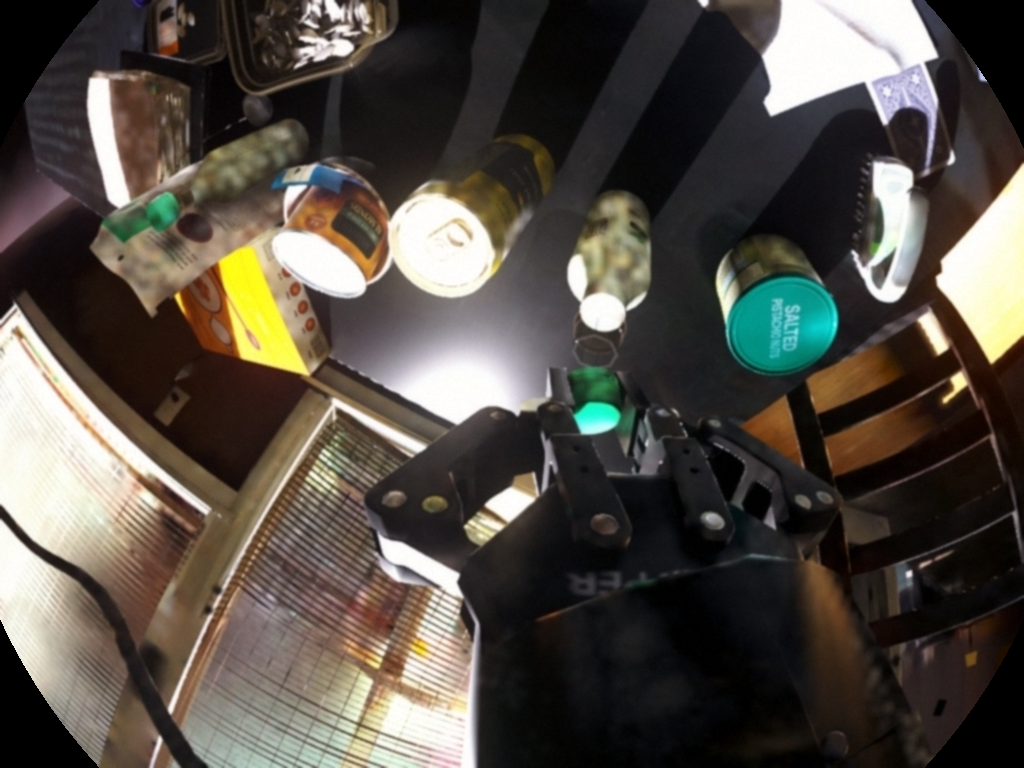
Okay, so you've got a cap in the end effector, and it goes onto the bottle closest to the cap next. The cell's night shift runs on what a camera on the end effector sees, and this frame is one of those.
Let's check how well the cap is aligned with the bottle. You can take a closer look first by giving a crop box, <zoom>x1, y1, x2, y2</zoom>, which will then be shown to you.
<zoom>500, 290, 660, 450</zoom>
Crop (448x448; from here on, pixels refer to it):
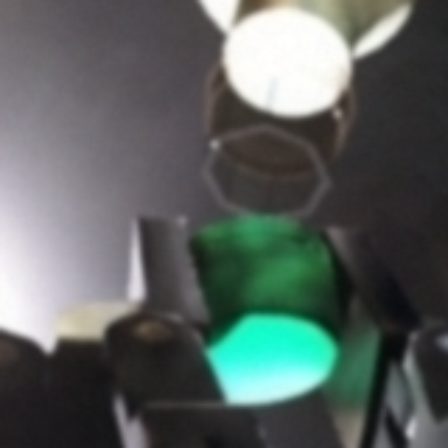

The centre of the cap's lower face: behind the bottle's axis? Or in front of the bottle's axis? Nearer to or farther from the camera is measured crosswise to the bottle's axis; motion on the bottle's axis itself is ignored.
behind

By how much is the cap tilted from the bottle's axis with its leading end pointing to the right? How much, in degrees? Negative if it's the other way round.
-13

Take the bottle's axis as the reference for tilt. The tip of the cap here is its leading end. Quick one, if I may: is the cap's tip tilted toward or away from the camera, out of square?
Toward

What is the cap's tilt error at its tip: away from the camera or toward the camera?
The tip is off by 4° toward the camera.
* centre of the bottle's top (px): [264, 175]
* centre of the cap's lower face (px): [251, 268]
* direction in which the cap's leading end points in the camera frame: [0.05, -0.78, 0.63]
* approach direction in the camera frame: [0.28, -0.71, 0.65]
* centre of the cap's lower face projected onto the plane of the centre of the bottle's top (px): [260, 224]
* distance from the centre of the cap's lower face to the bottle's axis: 10.8 mm
